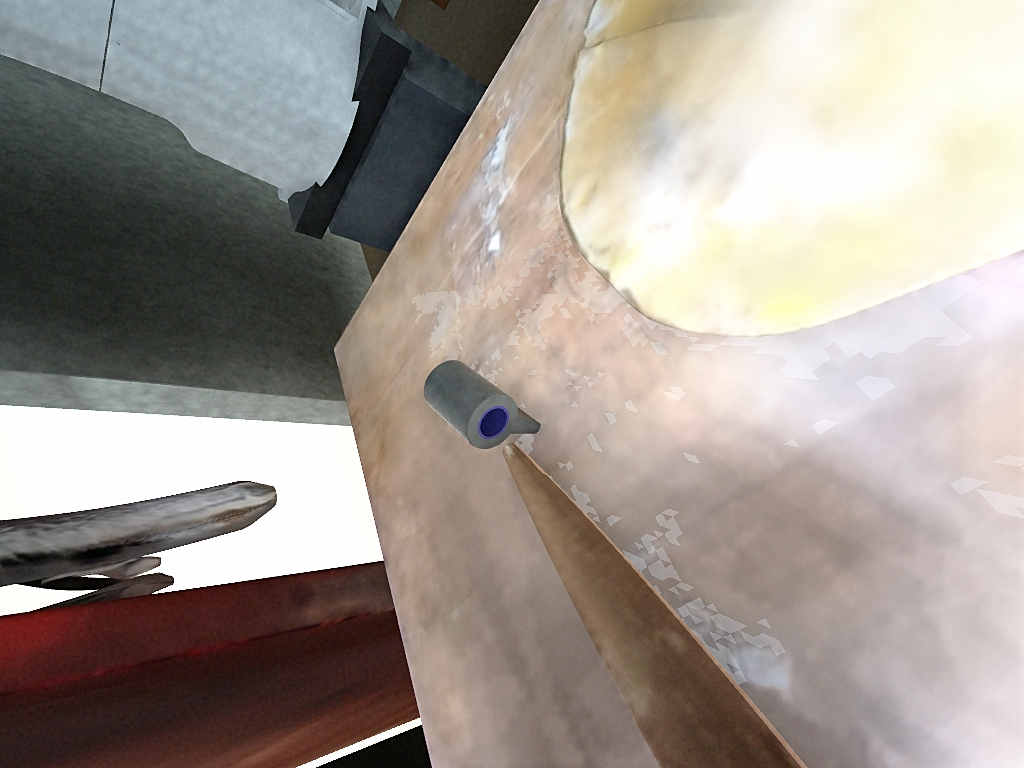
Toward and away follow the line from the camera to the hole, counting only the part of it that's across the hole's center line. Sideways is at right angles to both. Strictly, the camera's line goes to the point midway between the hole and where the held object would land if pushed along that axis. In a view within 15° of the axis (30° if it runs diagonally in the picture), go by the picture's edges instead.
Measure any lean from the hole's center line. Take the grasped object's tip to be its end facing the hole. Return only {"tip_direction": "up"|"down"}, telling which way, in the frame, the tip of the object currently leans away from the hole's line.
{"tip_direction": "up"}

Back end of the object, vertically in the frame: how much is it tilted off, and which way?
12°, down

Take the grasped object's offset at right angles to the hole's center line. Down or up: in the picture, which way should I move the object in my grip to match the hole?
up
